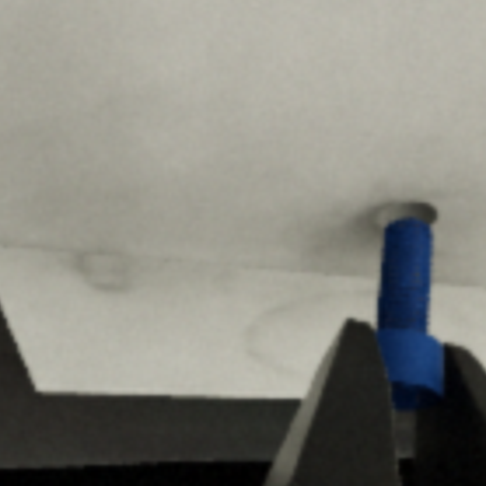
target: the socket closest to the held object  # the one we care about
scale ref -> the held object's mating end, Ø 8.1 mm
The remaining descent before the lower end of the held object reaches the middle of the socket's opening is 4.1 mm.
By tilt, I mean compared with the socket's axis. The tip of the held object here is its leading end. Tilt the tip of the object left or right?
Left
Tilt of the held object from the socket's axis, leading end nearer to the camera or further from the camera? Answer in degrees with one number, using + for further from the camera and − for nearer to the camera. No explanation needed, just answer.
1
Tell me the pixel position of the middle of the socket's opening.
(411, 217)
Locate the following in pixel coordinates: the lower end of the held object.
(408, 231)
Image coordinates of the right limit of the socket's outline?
(437, 215)
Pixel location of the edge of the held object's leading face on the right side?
(433, 232)
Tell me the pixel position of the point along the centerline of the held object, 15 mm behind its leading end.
(402, 313)
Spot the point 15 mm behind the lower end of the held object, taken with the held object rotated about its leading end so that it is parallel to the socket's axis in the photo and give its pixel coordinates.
(414, 314)
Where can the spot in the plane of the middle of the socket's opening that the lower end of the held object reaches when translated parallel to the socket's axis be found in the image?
(407, 211)
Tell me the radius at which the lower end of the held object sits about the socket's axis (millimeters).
1.9
